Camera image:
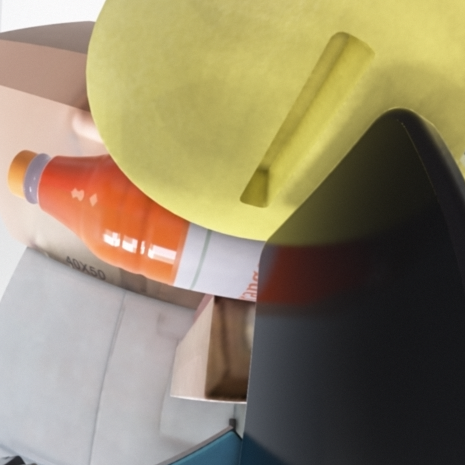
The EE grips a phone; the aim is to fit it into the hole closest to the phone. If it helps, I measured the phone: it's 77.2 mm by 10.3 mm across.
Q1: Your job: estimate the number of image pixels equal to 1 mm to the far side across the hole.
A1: 2.2
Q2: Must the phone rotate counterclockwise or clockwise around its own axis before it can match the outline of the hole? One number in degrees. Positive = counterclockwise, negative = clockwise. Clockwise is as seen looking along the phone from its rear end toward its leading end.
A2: +1
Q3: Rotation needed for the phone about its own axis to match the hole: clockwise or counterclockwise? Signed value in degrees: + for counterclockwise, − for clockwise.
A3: +1
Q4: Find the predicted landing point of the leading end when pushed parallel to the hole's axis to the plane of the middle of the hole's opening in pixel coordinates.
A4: (316, 150)
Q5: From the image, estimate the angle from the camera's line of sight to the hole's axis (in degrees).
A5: 42
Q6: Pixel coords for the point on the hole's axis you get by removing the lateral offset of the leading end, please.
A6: (296, 188)
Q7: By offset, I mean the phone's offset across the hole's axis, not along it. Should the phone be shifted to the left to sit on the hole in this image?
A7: Yes
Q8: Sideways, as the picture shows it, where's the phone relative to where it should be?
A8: Too far right
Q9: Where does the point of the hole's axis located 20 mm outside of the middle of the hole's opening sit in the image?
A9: (296, 190)
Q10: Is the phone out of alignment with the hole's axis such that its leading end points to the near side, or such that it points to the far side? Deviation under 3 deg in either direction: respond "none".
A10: none
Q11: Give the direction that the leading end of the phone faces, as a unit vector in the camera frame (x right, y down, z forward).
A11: [0.10, -0.77, 0.63]
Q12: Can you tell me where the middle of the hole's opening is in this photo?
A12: (293, 142)
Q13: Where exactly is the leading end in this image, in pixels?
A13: (322, 195)
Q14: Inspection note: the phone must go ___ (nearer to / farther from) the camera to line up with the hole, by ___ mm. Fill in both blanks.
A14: Nearer to, 5 mm
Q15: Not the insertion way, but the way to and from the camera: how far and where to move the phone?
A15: 5 mm closer to the camera
